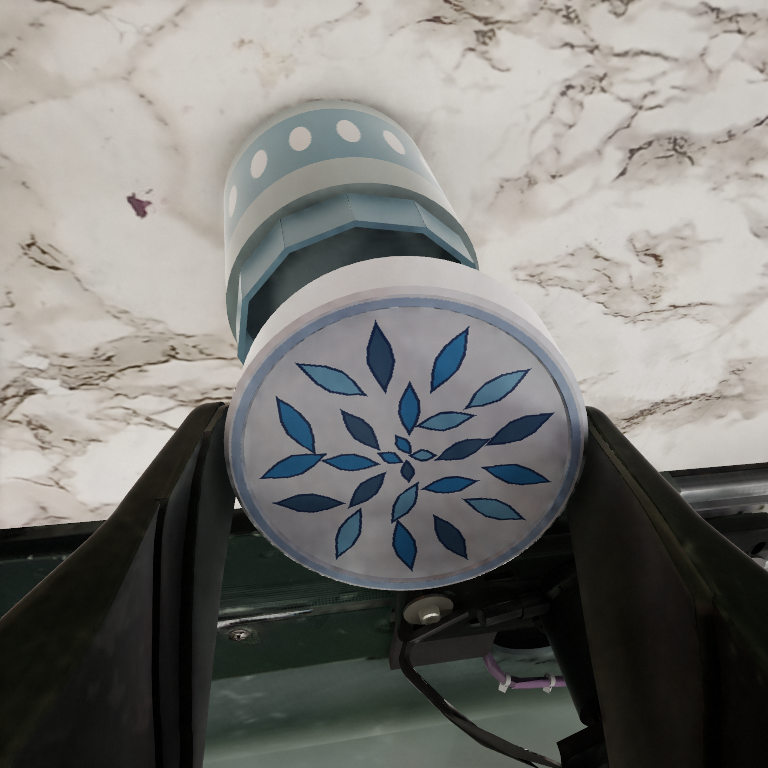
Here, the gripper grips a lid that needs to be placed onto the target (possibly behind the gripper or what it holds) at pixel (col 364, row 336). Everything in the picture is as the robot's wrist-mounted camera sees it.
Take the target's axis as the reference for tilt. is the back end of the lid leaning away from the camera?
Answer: no

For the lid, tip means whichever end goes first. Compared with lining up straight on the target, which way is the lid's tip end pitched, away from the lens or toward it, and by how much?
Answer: Away from the lens, 15°

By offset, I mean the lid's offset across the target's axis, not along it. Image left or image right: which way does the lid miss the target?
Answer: Image right

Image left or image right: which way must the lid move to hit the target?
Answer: Image left

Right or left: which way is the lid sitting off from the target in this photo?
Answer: right

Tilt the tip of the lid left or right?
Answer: Left

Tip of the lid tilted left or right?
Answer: Right
